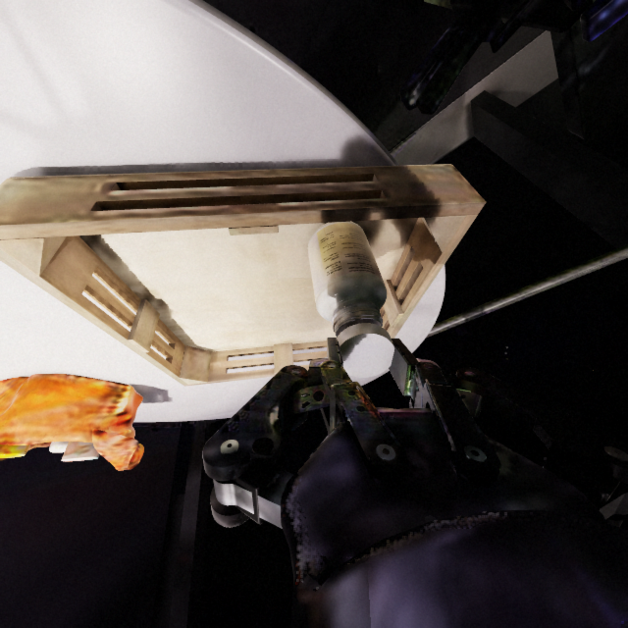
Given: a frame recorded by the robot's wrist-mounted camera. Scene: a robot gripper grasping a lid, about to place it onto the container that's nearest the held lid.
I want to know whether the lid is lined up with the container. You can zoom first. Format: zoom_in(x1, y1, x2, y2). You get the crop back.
zoom_in(320, 280, 420, 380)
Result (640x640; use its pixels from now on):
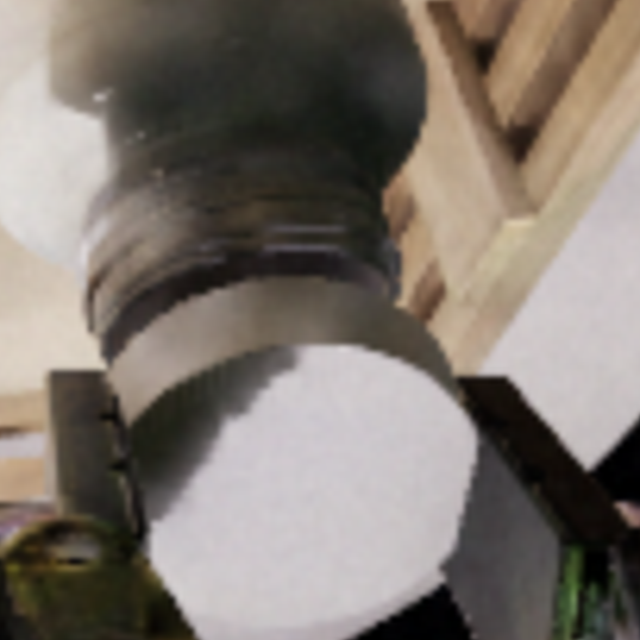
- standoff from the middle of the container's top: 12.6 mm
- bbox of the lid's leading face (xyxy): [91, 275, 456, 558]
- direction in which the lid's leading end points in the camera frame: [0.01, -0.53, 0.85]
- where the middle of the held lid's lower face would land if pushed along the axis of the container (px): x=247, y=326
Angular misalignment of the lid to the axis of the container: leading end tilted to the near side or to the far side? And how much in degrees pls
26° to the far side
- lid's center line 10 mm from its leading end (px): x=289, y=487
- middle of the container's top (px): x=247, y=325
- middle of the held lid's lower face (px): x=273, y=426
